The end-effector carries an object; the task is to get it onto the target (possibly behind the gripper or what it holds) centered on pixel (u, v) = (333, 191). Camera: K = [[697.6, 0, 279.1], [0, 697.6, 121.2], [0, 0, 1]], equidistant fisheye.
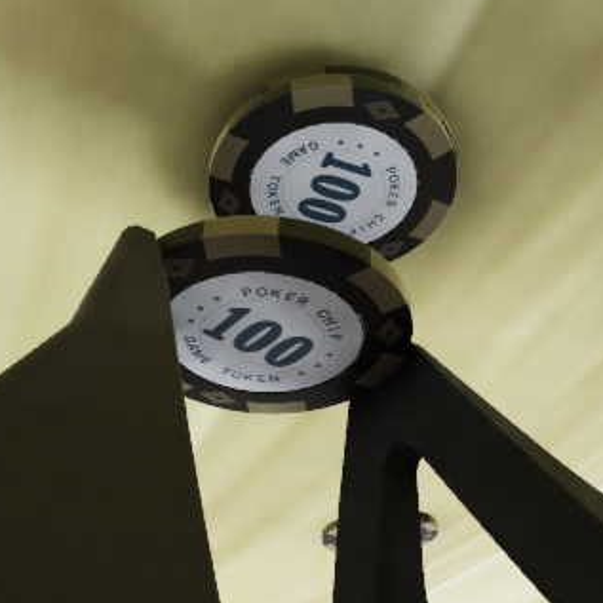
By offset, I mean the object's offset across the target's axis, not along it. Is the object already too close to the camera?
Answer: No
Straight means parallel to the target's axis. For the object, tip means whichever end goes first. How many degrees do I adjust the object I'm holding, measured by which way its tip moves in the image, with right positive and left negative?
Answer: -2°
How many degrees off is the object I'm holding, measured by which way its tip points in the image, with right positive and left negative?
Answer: 2°
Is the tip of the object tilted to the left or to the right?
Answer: The tip is tilted to the right.
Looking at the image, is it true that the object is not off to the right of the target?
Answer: Yes
